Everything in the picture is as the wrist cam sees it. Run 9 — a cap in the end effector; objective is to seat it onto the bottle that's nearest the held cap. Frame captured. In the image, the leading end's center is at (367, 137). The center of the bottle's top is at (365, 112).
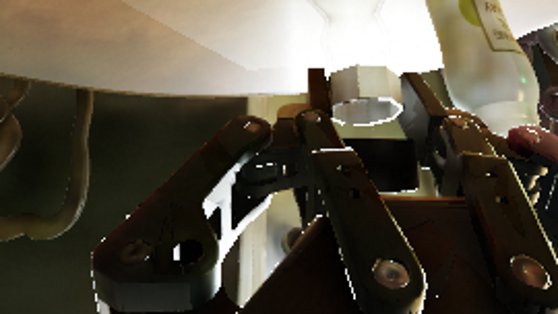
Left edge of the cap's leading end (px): (320, 137)
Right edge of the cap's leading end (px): (416, 138)
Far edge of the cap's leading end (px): (368, 138)
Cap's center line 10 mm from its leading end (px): (368, 165)
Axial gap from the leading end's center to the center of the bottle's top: 1.0 cm
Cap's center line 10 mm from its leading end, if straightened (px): (370, 164)
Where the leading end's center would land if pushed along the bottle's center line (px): (364, 112)
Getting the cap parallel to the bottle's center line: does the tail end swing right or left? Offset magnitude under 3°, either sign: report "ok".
Right
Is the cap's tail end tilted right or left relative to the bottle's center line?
Left
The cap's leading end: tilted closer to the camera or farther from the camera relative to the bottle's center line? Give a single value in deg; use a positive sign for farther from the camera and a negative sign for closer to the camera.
-17
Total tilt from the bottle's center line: 18°
